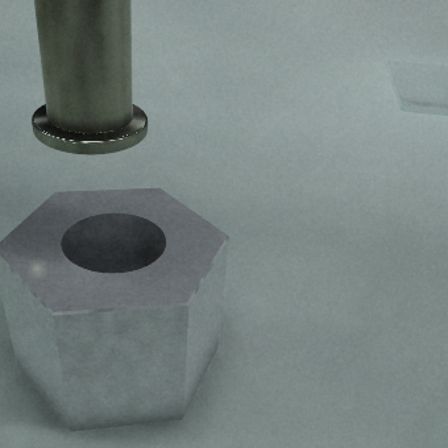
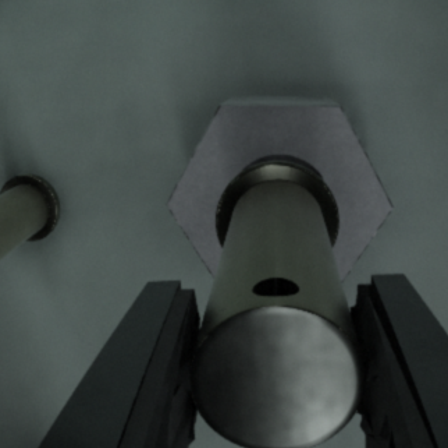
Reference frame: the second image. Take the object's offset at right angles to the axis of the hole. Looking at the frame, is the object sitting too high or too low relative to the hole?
Too high

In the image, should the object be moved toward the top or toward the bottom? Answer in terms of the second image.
Bottom
